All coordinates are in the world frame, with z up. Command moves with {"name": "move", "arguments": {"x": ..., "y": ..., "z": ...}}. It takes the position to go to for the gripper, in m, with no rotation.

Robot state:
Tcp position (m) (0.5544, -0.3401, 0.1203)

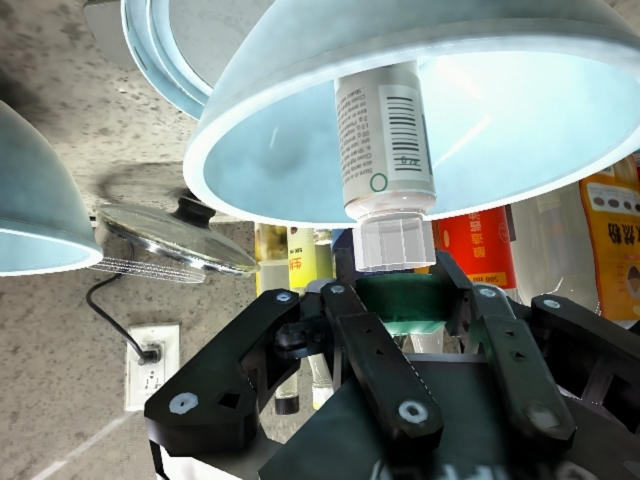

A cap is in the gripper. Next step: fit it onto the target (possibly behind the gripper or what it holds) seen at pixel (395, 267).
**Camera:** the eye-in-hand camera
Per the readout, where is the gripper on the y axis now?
-0.3401
